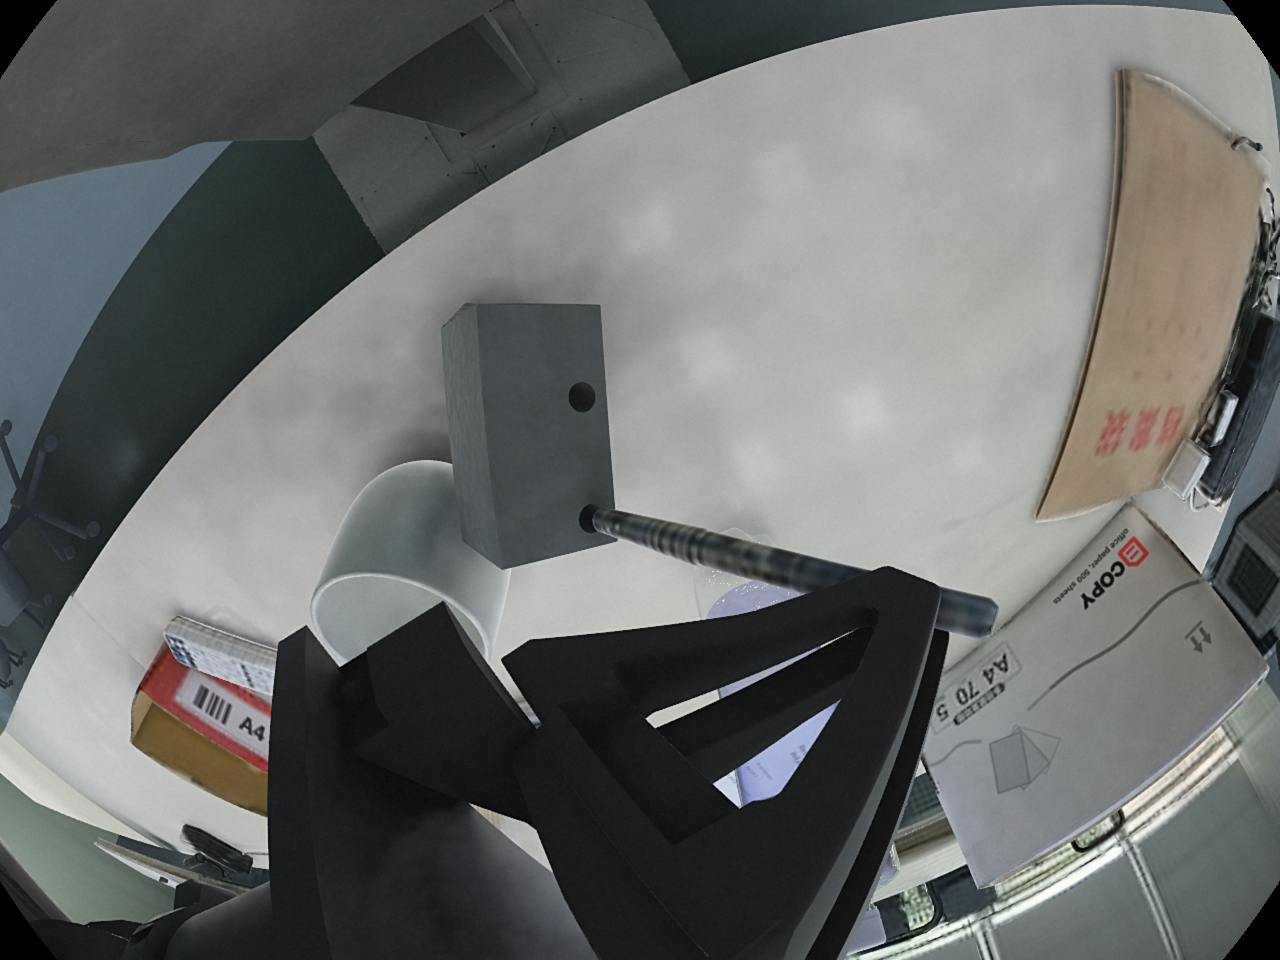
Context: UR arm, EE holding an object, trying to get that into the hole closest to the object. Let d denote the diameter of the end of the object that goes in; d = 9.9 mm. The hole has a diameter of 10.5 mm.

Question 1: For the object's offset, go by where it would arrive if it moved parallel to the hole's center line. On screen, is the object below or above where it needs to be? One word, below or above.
above
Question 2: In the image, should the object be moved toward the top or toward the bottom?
Bottom
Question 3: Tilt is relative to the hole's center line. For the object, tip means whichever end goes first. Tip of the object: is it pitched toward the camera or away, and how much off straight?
Toward, 5°
